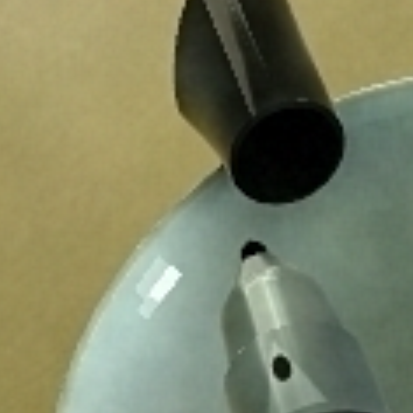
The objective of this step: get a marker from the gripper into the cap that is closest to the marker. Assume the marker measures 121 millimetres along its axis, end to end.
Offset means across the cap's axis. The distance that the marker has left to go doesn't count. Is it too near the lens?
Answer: Yes
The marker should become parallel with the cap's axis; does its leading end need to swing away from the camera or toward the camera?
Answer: Toward
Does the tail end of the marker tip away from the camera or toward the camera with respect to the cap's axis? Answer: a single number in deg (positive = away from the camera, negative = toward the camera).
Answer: -5
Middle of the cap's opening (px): (288, 154)
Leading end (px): (248, 237)
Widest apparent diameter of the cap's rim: 106 px
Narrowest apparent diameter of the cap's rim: 84 px
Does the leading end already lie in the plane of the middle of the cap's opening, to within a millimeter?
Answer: No
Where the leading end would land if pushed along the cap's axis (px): (208, 133)
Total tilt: 5°
